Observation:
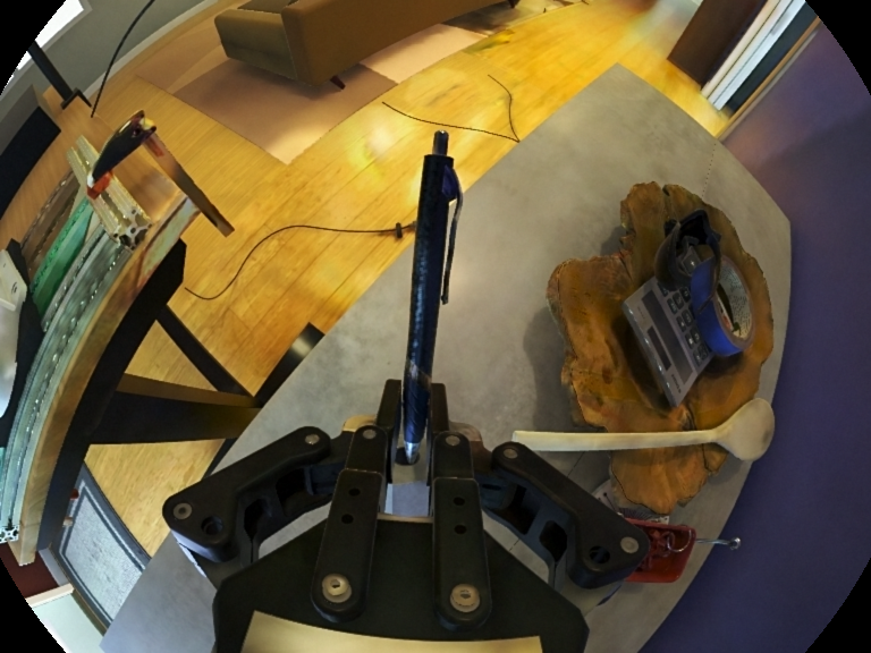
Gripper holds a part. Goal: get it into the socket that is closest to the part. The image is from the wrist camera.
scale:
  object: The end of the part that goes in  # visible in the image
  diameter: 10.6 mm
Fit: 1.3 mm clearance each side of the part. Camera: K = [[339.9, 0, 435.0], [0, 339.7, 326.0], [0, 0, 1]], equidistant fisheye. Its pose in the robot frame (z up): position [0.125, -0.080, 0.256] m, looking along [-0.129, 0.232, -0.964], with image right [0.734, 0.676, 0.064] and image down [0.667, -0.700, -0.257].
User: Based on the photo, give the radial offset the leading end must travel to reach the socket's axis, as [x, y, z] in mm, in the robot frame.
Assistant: [-4.5, 0.4, -4.6]

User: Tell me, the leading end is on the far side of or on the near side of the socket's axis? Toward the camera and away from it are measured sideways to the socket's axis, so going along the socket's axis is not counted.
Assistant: near side

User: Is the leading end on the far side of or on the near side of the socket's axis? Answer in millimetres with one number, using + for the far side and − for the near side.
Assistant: -5.7

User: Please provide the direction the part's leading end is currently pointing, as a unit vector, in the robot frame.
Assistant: [0.51, -0.65, -0.56]

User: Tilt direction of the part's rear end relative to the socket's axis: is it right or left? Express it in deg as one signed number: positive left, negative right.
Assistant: -0.9

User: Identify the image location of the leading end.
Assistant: (411, 461)

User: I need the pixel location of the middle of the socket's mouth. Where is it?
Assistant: (405, 456)

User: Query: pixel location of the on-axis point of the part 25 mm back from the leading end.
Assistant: (414, 420)

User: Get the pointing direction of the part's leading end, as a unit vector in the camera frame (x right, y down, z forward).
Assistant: [-0.10, 0.94, 0.32]

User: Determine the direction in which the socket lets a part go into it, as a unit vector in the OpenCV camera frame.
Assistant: [-0.08, 0.94, 0.33]

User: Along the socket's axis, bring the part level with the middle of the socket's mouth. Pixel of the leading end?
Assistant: (411, 464)

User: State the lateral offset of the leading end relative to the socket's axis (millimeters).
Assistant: 6.5
